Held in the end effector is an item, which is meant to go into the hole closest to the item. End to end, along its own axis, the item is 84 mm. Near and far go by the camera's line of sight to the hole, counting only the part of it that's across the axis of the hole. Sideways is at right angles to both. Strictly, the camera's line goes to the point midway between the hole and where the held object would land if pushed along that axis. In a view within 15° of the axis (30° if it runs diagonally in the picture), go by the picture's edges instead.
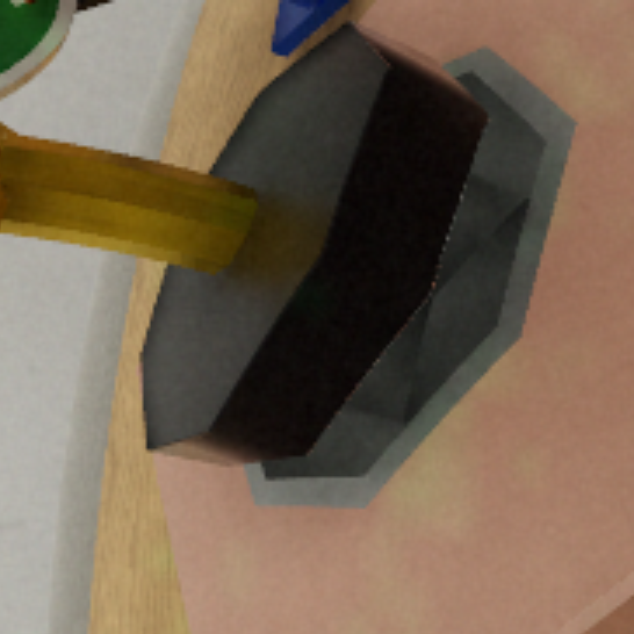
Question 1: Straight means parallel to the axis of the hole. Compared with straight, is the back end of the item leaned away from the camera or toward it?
Away from the camera

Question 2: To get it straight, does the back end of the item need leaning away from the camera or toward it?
Toward the camera
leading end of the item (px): [328, 260]
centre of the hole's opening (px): [359, 271]
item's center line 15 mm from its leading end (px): [183, 217]
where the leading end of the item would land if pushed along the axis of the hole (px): [358, 270]
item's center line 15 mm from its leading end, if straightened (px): [185, 220]
